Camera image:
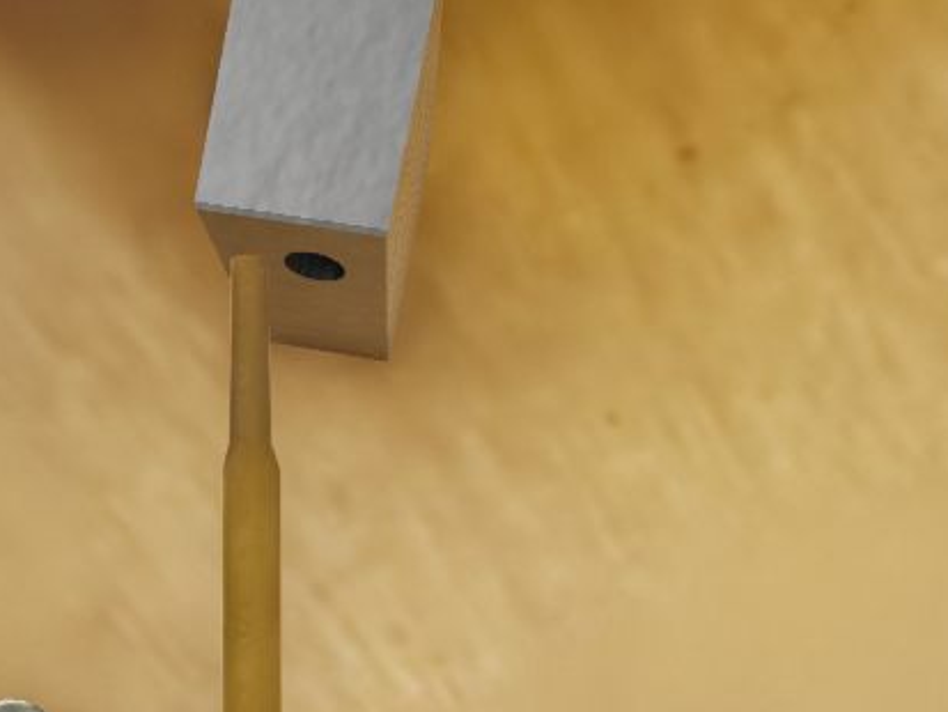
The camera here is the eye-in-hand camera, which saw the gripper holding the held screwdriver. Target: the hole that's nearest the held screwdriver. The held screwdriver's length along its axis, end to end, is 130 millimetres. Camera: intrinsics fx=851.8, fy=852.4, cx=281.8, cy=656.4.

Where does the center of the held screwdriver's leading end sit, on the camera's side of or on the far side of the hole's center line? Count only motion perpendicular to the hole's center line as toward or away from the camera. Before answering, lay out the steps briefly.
Leading end at (249,260), hole at (314,266)
Gap along the axis ≈ 5.5 mm
Pushed straight in, it lands at (260,201)
Its miss has a component of 50.8 px towards the camera
Scale that way ≈ 4.02 px/mm
Offset = 50.8 / 4.02 = 12.6 mm
=> camera's side
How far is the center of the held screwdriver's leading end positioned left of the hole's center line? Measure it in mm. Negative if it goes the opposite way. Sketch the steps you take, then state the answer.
Leading end at (249,260), hole at (314,266)
Gap along the axis ≈ 5.5 mm
Pushed straight in, it lands at (260,201)
Its miss has a component of 65.3 px left
Scale that way ≈ 9.79 px/mm
Offset = 65.3 / 9.79 = 6.7 mm
=> +6.7
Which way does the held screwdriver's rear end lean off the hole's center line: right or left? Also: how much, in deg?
12° right
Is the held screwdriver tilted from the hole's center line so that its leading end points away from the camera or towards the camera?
towards
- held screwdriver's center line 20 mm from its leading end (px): (250,474)
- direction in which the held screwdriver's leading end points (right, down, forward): [0.00, -0.98, -0.18]
